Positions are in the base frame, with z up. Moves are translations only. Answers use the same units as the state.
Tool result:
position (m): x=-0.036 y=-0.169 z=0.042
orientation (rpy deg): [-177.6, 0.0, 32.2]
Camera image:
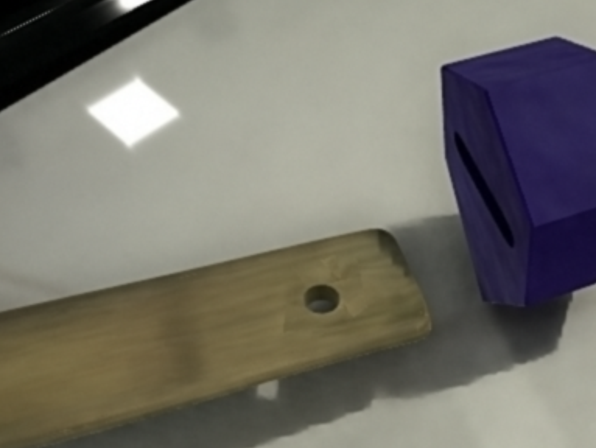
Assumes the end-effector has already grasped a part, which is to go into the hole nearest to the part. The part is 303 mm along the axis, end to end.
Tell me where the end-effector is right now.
x=-0.036 y=-0.169 z=0.042
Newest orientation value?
[-177.6, 0.0, 32.2]
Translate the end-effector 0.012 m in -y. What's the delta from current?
x=0.000 y=-0.012 z=0.000
